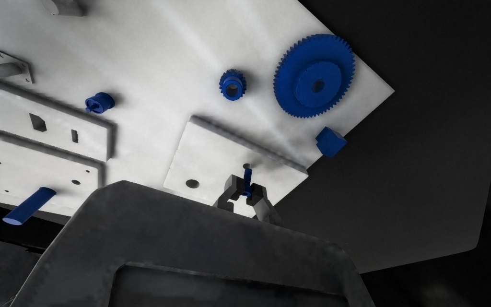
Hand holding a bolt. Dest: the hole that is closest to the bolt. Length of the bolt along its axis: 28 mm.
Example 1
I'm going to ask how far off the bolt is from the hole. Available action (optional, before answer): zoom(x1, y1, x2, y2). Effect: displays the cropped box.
zoom(190, 140, 290, 240)
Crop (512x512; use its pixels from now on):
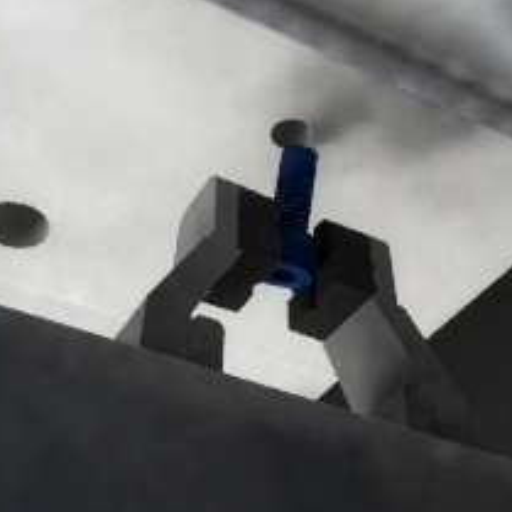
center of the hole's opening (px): (291, 134)
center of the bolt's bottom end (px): (300, 153)
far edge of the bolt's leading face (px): (301, 162)
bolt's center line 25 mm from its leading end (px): (283, 260)
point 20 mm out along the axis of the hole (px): (294, 203)
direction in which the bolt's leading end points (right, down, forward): [0.14, -0.80, 0.59]
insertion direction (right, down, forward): [-0.02, -0.63, 0.78]
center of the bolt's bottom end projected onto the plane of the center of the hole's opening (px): (299, 138)
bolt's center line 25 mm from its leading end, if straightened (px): (305, 244)
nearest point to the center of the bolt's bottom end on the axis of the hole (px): (292, 149)

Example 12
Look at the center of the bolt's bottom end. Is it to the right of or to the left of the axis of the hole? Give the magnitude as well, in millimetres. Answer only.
right, 1.7 mm

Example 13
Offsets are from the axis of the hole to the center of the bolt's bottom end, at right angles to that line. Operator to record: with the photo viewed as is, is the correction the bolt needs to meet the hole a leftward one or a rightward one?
Leftward

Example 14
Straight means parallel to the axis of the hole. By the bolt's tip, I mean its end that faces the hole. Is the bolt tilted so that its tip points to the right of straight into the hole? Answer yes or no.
yes

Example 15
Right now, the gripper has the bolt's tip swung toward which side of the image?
Right

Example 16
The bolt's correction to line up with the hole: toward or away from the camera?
Toward

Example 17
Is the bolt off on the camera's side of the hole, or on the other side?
the other side

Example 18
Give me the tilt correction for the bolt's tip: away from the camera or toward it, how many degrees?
Away from the camera, 14°

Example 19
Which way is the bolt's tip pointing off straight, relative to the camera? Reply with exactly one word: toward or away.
toward
